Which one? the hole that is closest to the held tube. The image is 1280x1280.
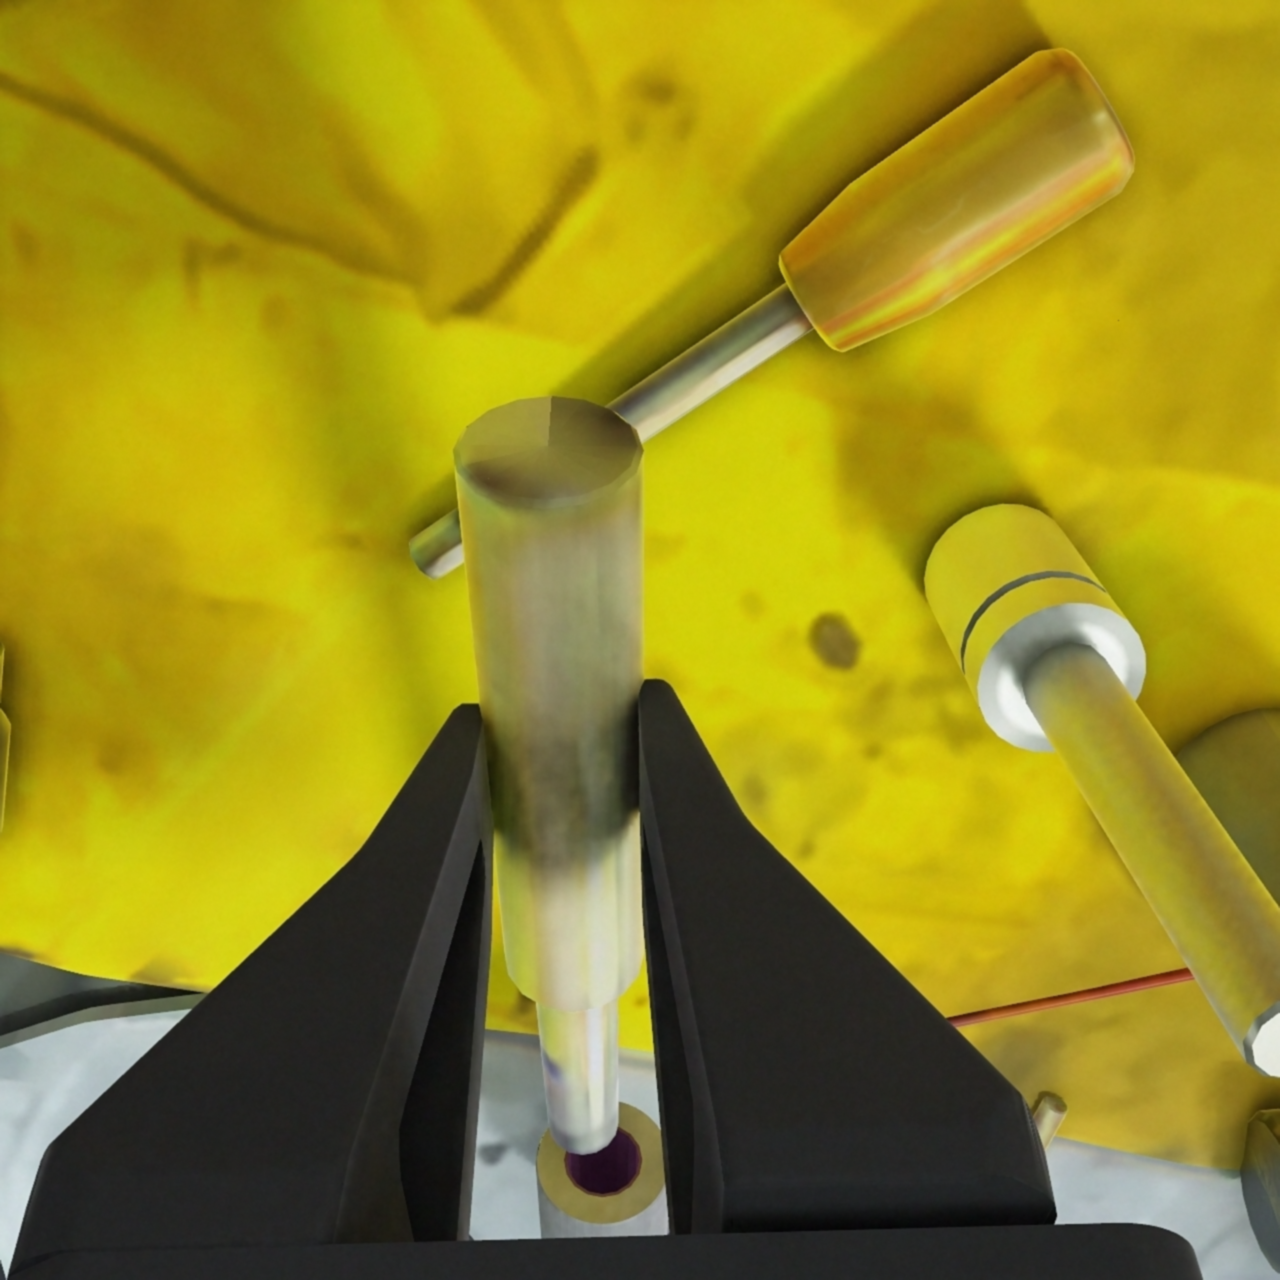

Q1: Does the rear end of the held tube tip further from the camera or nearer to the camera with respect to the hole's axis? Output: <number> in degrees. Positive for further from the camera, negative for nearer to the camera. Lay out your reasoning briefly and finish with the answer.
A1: If it were straight, the held tube would be seen about 29° from end-on
It's seen about 30° from end-on
Its rear end leans 30 - 29 = 1° further from the camera, so its leading end points nearer to the camera
=> +1
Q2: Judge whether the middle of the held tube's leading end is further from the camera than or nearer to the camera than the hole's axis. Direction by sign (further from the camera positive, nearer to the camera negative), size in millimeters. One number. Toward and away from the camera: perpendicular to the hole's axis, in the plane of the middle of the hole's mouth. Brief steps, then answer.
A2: Leading end at [583, 1124], hole at [603, 1159]
Gap along the axis ≈ 22.3 mm
Pushed straight in, it lands at [585, 1198]
Its miss has a component of 37.8 px nearer to the camera
Scale that way ≈ 6.11 px/mm
Offset = 37.8 / 6.11 = 6.2 mm
=> -6.2
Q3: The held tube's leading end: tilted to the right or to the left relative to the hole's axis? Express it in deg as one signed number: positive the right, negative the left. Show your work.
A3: Leading end at [583, 1124]
50 mm back along its center line: [572, 907]
If it were straight, that would be at [576, 914]
The difference has a component of 4.1 px to the left
At about 8.3 px/mm, that's 4.1 / 8.3 = 0.5 mm
Its rear end leans asin(0.5 / 50) = 1° that way, so its leading end points to the right
=> +1
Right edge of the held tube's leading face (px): [618, 1123]
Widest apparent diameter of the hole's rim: 71 px
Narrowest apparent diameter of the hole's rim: 66 px
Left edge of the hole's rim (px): [567, 1161]
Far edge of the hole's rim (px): [602, 1126]
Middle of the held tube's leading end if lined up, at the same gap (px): [602, 1085]
